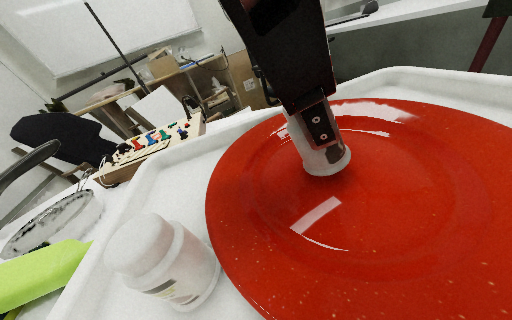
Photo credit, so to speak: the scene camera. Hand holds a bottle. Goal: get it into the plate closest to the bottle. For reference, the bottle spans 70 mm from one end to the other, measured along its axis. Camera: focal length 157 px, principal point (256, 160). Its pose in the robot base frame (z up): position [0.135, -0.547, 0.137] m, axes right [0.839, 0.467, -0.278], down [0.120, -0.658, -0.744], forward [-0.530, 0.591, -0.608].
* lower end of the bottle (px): (325, 159)
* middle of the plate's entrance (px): (329, 164)
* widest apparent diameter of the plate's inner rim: 244 px
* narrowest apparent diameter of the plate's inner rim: 157 px
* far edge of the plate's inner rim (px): (329, 118)
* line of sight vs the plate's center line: 47°
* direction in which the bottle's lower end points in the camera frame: [0.53, 0.68, 0.51]
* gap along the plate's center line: 5.9 mm
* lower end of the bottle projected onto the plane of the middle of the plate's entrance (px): (325, 163)
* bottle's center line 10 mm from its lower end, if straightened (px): (325, 151)
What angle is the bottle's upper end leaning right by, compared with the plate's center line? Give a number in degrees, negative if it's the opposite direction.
-16
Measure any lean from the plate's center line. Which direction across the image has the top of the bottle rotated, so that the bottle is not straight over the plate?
Left
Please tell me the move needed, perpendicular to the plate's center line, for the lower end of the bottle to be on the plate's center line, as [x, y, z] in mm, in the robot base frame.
[4.0, -0.5, 0.0]
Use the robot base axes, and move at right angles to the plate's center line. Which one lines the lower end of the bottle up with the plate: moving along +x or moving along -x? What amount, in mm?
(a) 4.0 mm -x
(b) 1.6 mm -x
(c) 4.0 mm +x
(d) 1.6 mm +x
c
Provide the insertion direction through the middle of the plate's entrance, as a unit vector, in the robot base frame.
[0.00, 0.00, -1.00]
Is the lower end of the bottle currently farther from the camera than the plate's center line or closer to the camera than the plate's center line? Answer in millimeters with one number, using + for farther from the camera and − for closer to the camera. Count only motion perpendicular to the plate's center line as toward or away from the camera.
1.2
